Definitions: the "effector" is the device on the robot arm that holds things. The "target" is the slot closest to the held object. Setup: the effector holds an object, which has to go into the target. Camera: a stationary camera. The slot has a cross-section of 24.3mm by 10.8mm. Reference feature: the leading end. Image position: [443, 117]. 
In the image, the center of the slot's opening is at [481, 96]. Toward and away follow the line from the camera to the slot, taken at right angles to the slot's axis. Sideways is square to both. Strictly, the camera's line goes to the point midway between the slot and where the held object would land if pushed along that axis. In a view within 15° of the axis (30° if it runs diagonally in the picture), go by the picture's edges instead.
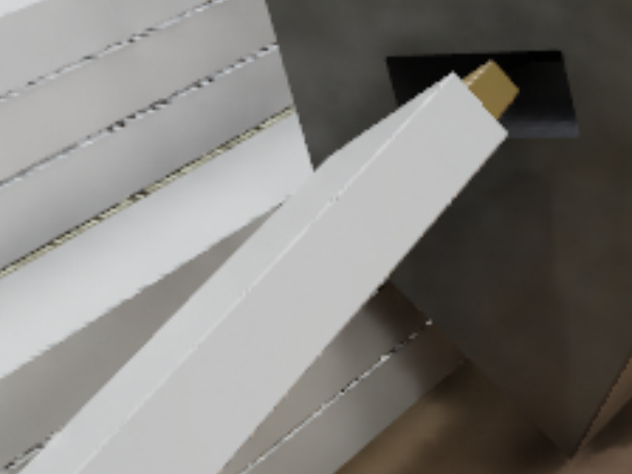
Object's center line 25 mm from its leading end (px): [338, 232]
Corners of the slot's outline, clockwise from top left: [384, 56], [561, 49], [580, 136], [406, 140]
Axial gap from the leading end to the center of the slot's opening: 8.2 mm
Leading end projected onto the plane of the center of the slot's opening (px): [479, 94]
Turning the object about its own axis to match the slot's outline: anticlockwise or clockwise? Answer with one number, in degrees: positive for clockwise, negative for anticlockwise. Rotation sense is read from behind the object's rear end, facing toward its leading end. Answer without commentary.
+27
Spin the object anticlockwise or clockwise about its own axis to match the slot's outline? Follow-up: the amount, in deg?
27° clockwise
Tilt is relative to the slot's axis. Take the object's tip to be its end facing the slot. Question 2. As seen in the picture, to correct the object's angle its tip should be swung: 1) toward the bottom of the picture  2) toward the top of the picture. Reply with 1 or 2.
1
